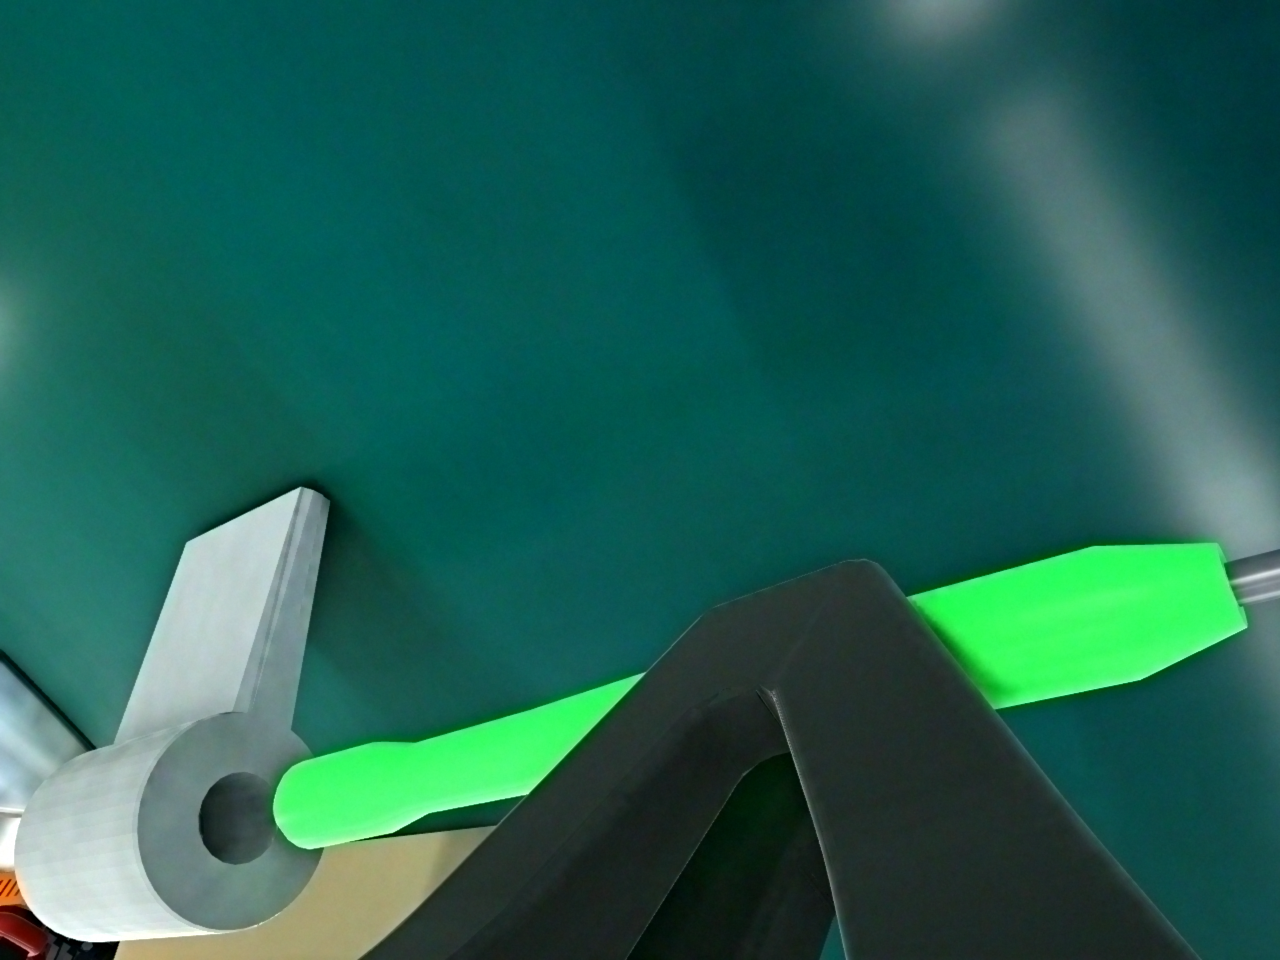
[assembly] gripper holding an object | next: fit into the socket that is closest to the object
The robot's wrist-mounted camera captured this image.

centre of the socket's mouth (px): [240, 817]
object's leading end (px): [294, 807]
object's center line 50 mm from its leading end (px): [704, 711]
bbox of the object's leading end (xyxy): [265, 772, 322, 843]
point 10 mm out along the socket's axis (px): [294, 807]
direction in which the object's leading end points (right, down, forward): [-0.80, 0.31, 0.51]
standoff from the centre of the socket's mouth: 9.3 mm
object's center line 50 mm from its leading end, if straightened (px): [682, 736]
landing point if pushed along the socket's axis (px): [244, 817]
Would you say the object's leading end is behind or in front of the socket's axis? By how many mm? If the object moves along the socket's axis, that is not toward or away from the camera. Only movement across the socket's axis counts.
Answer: behind, 0.5 mm
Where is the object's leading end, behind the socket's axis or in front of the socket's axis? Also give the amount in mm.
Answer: behind, 0.5 mm
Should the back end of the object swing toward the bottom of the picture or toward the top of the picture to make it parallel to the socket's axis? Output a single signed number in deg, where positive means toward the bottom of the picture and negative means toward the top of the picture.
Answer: 1.8
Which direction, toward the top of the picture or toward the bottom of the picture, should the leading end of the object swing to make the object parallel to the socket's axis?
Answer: up
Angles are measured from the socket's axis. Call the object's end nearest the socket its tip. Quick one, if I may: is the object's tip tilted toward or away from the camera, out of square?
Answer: Toward
